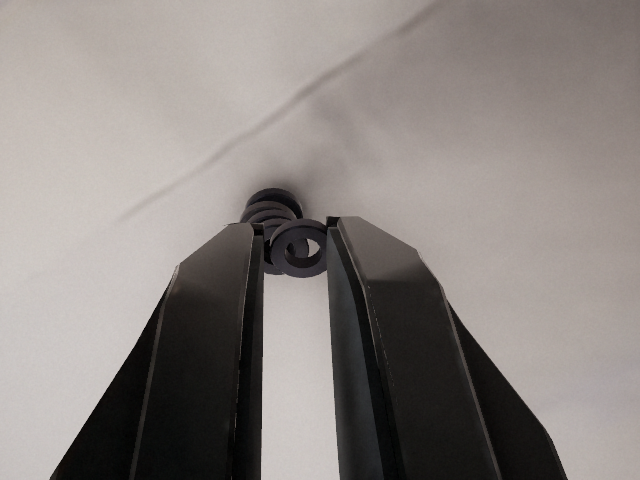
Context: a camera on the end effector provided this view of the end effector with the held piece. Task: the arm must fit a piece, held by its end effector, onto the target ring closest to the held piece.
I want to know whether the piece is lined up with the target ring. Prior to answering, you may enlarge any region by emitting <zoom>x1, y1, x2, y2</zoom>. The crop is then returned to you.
<zoom>220, 160, 390, 330</zoom>
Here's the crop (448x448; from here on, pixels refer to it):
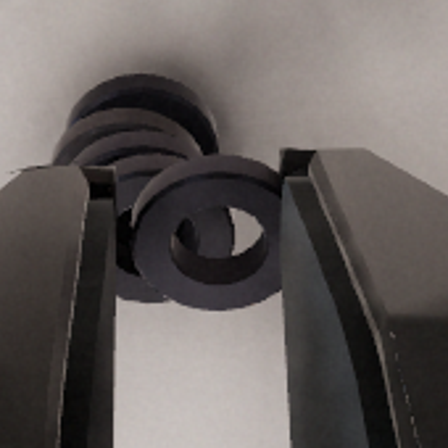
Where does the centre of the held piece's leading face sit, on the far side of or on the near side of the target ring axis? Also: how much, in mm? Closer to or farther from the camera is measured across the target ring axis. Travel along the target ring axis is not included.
near side, 3.4 mm
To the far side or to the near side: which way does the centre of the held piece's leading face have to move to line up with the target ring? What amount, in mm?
far side, 3.4 mm
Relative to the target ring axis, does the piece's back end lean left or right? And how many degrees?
left, 2°
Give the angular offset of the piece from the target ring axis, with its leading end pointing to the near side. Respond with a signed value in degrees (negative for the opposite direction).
2
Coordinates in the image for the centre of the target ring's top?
(153, 241)
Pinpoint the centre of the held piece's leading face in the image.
(218, 222)
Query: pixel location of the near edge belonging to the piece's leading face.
(215, 150)
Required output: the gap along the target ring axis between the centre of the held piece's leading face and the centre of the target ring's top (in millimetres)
3.3 mm
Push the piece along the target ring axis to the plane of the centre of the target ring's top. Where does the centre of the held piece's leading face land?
(215, 188)
